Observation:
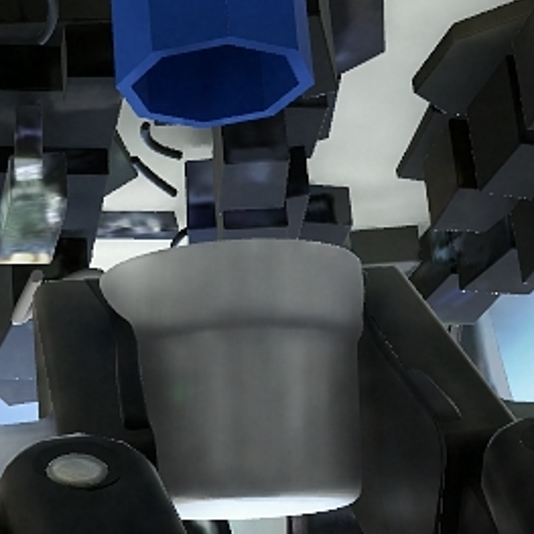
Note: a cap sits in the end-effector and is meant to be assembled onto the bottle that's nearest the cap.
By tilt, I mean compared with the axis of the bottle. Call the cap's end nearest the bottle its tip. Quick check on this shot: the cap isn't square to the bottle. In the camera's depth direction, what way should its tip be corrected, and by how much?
Away from the camera, 7°
